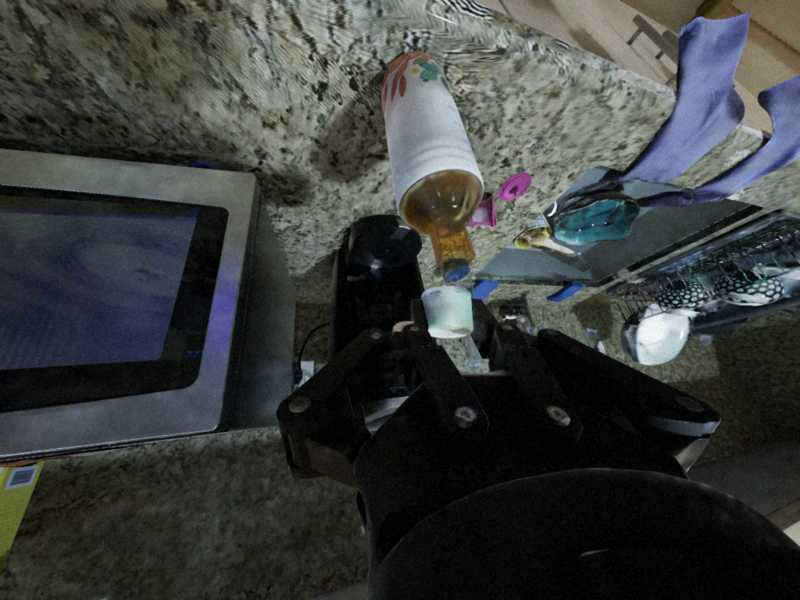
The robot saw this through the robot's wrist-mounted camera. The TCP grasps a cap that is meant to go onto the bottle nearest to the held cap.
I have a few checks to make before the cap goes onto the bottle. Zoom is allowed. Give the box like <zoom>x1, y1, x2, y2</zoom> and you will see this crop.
<zoom>330, 210, 480, 360</zoom>
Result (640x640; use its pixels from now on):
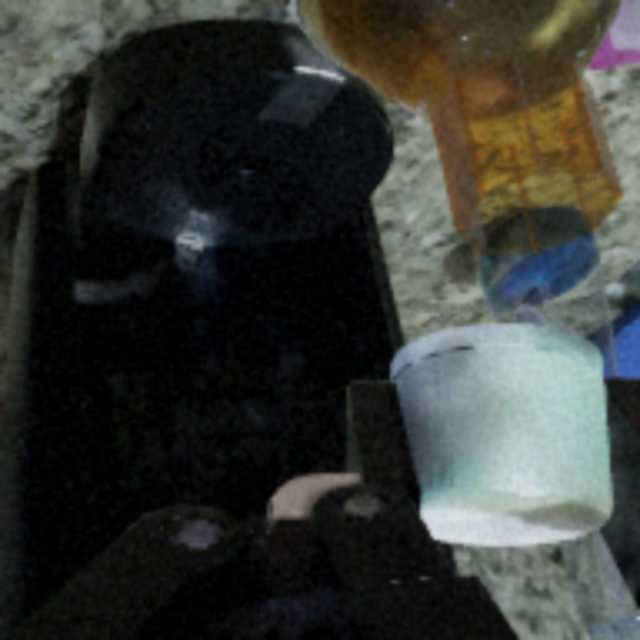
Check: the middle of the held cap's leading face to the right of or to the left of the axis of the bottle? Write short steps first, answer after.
Leading end at (494, 365), bottle at (538, 213)
Gap along the axis ≈ 24.2 mm
Pushed straight on, it lands at (465, 230)
Its miss has a component of 75.0 px to the left
Scale that way ≈ 6.36 px/mm
Offset = 75.0 / 6.36 = 11.8 mm
=> Left
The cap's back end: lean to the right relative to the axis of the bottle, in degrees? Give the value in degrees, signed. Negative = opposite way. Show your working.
Leading end at (494, 365)
20 mm back along its center line: (497, 491)
If it were straight, that would be at (521, 489)
The difference has a component of 23.7 px to the left
At about 6.95 px/mm, that's 23.7 / 6.95 = 3.4 mm
Its back end leans asin(3.4 / 20) = 10° that way, so its leading end points to the right
=> -10
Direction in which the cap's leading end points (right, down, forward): [0.05, -0.92, 0.38]
